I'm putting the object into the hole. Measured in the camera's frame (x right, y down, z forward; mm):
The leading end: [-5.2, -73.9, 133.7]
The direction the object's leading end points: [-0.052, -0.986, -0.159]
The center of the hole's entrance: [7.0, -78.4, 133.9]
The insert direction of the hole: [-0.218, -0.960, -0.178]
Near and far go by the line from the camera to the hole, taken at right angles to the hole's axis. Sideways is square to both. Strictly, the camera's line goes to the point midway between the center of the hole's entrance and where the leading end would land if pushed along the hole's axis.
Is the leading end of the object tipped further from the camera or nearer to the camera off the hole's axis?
Further
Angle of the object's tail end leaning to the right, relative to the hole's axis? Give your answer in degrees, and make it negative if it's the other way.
-9
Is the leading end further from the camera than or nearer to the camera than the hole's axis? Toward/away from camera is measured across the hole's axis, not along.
Nearer
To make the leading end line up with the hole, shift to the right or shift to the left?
Right
